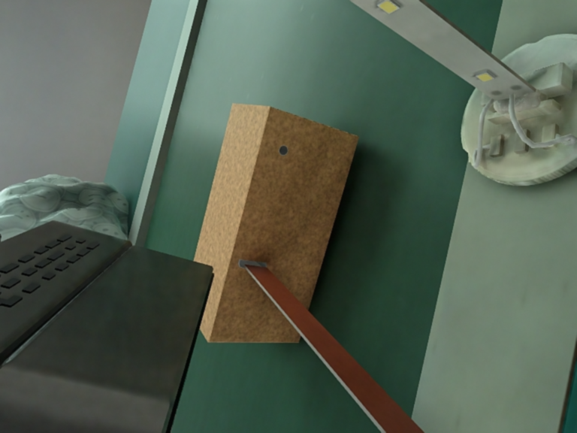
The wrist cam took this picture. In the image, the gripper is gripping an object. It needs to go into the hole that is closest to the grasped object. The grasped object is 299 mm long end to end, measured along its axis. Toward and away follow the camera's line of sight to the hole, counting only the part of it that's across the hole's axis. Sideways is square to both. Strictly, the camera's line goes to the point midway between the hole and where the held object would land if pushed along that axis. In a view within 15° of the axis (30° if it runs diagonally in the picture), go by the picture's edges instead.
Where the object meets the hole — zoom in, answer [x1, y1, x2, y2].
[220, 230, 320, 330]
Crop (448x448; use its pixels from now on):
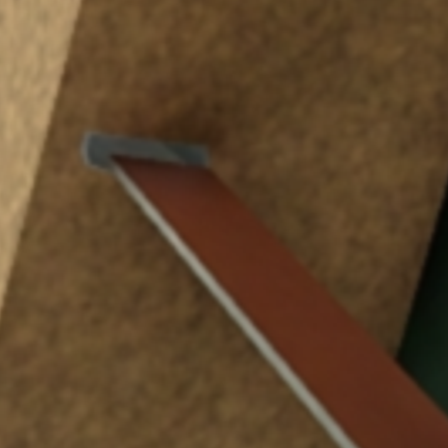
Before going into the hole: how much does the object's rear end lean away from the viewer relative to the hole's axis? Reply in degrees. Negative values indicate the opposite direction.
-1
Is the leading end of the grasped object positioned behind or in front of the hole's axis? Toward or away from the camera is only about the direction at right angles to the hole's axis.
behind
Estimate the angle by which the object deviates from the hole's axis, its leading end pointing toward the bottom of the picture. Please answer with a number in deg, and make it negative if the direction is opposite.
-4
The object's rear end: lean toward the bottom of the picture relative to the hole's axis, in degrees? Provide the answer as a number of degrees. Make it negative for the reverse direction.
4
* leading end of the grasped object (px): (157, 164)
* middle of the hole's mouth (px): (145, 159)
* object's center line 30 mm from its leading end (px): (293, 322)
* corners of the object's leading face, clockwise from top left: (107, 153), (208, 166), (205, 175), (104, 162)
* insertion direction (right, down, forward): [-0.47, -0.25, 0.85]
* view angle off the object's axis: 32°
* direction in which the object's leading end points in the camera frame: [-0.41, -0.29, 0.86]
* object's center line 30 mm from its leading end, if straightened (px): (316, 305)
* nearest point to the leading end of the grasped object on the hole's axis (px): (149, 163)
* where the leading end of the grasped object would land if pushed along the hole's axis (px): (152, 160)
